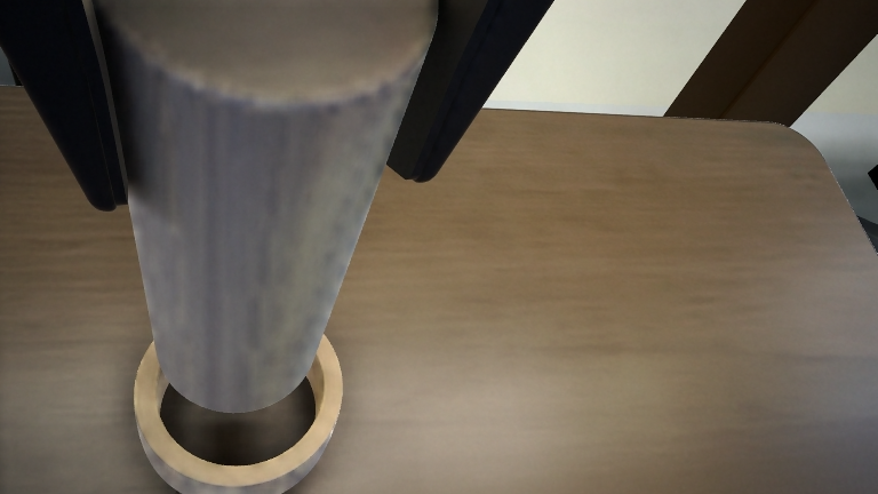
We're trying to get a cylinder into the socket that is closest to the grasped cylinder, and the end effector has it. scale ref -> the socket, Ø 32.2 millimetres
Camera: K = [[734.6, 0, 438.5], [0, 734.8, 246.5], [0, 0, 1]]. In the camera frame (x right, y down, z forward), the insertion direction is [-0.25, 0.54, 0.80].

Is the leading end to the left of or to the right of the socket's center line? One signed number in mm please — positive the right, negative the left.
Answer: -1.4
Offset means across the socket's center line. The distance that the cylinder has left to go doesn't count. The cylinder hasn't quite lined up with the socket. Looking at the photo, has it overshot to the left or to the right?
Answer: It has overshot to the left.
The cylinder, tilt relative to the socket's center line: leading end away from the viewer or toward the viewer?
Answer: Away
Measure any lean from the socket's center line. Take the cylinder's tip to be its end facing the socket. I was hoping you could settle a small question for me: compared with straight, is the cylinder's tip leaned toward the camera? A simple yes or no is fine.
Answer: No
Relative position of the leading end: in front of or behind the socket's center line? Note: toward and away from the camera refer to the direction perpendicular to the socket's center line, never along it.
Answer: Behind
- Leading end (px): (238, 337)
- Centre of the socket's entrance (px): (242, 384)
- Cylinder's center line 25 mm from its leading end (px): (243, 281)
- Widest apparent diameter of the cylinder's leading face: 162 px
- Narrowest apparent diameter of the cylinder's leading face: 146 px
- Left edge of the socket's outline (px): (155, 382)
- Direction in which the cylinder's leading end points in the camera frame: [-0.26, 0.46, 0.85]
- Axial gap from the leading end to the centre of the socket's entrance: 13.4 mm
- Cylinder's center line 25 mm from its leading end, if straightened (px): (243, 269)
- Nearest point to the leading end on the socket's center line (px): (244, 356)
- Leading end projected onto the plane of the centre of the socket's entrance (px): (236, 366)
